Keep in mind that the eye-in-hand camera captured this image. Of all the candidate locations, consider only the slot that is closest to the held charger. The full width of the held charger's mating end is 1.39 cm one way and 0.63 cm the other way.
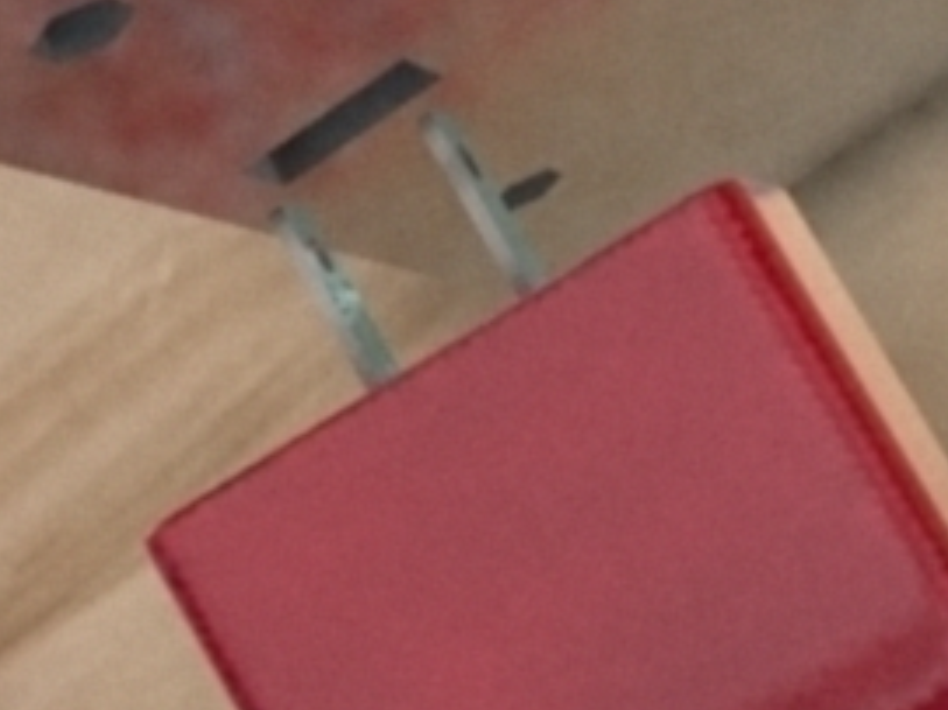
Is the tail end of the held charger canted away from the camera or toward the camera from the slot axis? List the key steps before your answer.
If it were straight, the held charger would be seen about 69° from end-on
It's seen about 79° from end-on
Its tail end leans 79 - 69 = 10° away from the camera, so its leading end points toward the camera
=> Away
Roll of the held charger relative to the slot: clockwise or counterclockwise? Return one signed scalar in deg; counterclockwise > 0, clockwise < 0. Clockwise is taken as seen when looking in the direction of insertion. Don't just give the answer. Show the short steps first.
Across its leading end, its midline runs from (277, 212) to (438, 109)
Matched to the slot, that would run from (280, 212) to (436, 109)
So it's rolled about 4° clockwise
=> -4
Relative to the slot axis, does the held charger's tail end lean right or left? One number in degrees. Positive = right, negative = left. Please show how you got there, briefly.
Leading end at (357, 161)
30 mm back along its center line: (570, 528)
If it were straight, that would be at (553, 527)
The difference has a component of 15.3 px right
At about 14.57 px/mm, that's 15.3 / 14.57 = 1.1 mm
Its tail end leans asin(1.1 / 30) = 2° that way, so its leading end points left
=> 2
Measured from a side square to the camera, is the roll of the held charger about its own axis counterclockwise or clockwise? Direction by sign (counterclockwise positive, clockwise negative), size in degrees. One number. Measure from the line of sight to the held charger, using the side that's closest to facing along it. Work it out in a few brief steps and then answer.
Across its leading end, its midline runs from (277, 212) to (438, 109)
Square to the camera, that would run from (272, 210) to (442, 112)
So it's rolled about 14° counterclockwise
=> 14
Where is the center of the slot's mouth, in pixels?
(342, 124)
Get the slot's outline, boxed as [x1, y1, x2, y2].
[237, 58, 444, 187]
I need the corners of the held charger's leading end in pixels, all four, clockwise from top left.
(263, 211), (426, 106), (450, 112), (292, 213)
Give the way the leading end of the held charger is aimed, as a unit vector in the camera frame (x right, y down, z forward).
[-0.50, -0.86, 0.12]
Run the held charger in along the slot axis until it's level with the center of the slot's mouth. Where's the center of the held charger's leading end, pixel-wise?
(338, 124)
